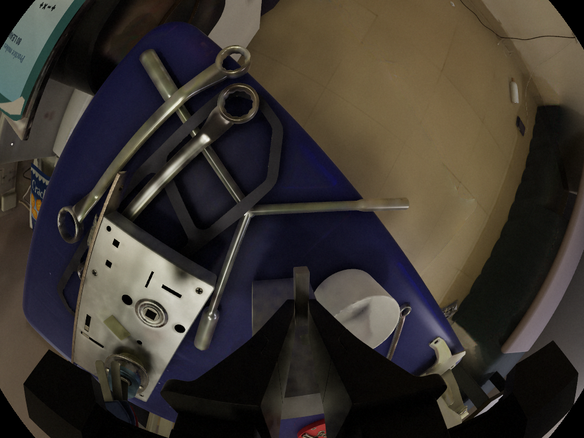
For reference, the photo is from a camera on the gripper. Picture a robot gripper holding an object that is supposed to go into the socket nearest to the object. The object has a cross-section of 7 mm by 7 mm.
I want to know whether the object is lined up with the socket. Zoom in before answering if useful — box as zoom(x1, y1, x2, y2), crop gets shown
zoom(240, 270, 340, 370)
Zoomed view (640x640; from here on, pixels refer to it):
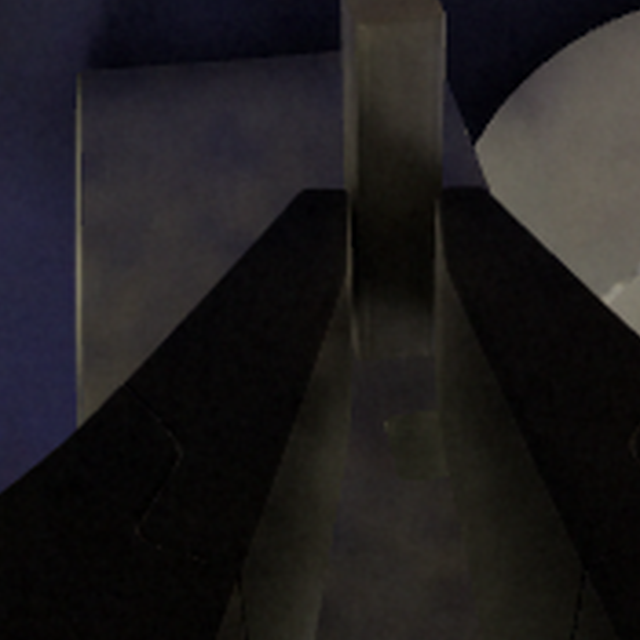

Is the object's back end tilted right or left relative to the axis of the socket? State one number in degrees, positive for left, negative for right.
0.2

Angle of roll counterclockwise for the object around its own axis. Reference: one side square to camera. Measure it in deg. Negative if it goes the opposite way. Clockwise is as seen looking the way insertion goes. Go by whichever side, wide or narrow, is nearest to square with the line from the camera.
10.2

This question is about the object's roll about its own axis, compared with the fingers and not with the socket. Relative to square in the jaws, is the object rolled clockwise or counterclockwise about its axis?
counterclockwise

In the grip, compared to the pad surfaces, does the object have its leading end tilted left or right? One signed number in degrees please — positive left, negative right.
0.0

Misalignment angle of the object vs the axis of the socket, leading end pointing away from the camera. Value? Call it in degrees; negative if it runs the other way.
-4.3

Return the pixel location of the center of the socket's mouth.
[438, 442]

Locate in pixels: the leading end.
[392, 335]

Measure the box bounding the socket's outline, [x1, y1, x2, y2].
[382, 404, 495, 482]

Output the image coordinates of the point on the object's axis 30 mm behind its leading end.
[392, 31]

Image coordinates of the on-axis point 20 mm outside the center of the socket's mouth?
[444, 284]

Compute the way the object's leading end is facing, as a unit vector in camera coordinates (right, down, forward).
[0.02, 0.97, 0.23]

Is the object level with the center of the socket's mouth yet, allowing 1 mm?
no

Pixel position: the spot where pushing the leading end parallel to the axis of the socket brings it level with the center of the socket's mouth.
[390, 441]
